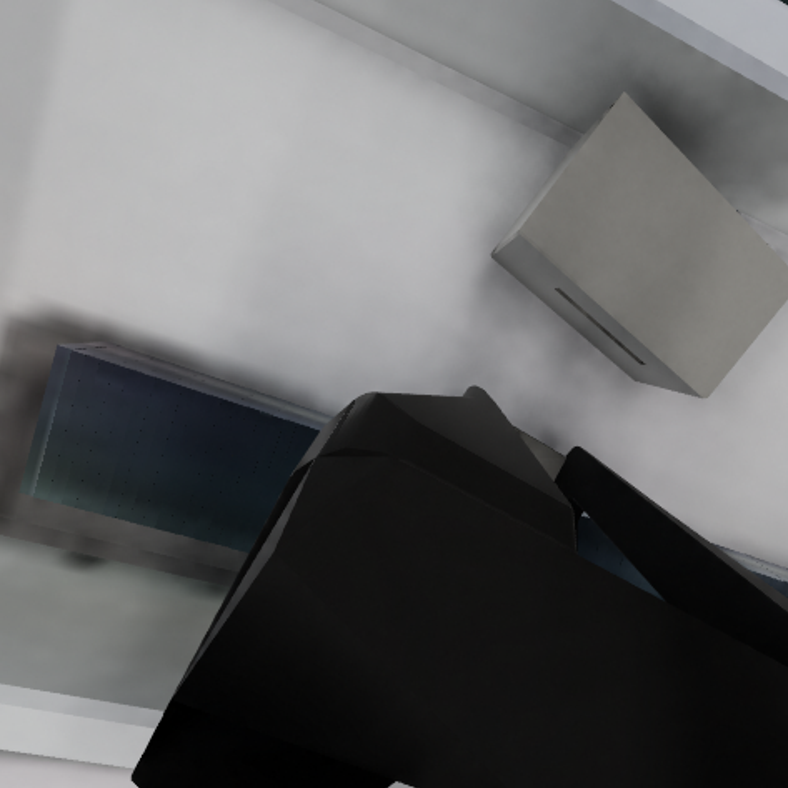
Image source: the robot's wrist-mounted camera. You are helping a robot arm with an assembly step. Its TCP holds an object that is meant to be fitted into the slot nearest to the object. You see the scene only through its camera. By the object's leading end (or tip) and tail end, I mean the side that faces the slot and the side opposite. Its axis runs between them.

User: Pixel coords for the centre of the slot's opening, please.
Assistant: (600, 327)
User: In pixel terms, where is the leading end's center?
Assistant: (519, 429)
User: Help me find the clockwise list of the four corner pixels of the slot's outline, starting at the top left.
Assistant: (554, 288), (558, 287), (646, 365), (639, 363)
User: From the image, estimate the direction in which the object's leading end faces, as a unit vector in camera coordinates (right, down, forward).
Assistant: [0.50, -0.86, 0.07]
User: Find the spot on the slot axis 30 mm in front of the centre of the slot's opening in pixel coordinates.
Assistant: (523, 426)
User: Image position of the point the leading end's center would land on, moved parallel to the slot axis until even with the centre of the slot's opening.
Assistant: (598, 328)
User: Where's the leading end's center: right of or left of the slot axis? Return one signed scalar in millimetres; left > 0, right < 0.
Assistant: 0.3
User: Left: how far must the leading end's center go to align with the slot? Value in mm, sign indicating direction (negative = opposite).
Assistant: -0.3
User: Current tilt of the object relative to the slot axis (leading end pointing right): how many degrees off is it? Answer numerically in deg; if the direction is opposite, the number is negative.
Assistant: -8
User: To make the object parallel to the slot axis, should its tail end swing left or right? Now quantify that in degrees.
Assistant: 8 degrees left
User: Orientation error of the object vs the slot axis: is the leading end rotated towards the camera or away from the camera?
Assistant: Away
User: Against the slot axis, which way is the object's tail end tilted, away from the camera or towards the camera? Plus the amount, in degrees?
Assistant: 7 degrees towards
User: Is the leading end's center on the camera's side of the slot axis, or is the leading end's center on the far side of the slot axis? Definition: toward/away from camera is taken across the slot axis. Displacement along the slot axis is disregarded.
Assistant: Far side
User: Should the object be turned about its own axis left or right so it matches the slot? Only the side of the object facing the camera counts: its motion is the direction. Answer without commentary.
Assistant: Right
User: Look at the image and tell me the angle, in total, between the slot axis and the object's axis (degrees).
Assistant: 11
